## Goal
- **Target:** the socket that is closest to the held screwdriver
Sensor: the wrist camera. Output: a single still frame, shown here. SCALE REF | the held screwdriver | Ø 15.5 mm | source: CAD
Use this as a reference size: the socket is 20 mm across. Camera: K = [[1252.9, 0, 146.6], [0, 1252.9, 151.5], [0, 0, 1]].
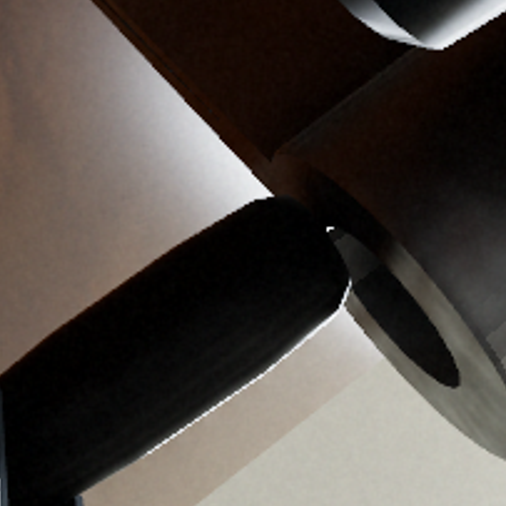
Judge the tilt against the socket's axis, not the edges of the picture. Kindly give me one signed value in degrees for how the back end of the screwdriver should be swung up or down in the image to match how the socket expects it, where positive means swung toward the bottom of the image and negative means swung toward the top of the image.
+3°
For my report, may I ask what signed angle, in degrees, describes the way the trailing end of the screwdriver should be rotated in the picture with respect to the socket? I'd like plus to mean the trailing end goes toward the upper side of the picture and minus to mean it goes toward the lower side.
-3°
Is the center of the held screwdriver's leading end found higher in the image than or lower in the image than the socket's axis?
higher
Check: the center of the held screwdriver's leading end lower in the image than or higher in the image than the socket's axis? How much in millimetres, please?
9.6 mm higher
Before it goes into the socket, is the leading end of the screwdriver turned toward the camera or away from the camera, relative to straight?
away
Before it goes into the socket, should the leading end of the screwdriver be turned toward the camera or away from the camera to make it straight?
toward
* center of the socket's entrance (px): (390, 307)
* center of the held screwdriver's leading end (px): (325, 235)
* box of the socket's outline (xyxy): [324, 227, 460, 388]
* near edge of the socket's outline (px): (412, 295)
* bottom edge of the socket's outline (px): (456, 388)
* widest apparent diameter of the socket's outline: 206 px
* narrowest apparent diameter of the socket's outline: 45 px
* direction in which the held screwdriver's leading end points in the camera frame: [0.82, -0.54, 0.16]
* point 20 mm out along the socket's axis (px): (233, 431)
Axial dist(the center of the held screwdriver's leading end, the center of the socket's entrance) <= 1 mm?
yes
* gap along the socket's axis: 0.2 mm
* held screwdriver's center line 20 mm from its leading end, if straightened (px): (171, 354)
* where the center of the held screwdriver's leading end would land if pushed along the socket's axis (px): (327, 234)
